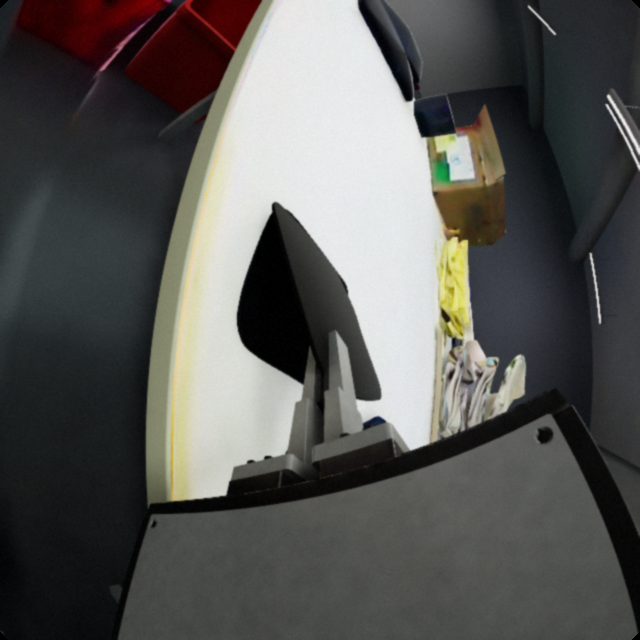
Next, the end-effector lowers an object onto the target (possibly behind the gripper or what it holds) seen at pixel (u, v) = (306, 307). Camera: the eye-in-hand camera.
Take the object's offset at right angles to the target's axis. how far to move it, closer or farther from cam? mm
farther, 20.0 mm
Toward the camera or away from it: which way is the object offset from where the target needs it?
Toward
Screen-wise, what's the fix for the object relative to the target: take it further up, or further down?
Take it further up on the screen.
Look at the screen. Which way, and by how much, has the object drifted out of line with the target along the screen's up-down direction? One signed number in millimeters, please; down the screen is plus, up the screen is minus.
+1.6 mm
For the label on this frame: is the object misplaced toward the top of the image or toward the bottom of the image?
Bottom
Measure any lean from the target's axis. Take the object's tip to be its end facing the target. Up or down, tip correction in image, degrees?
Up 22°
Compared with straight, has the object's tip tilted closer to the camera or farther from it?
Closer to the camera.
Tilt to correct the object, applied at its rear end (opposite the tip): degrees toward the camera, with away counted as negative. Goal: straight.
13°
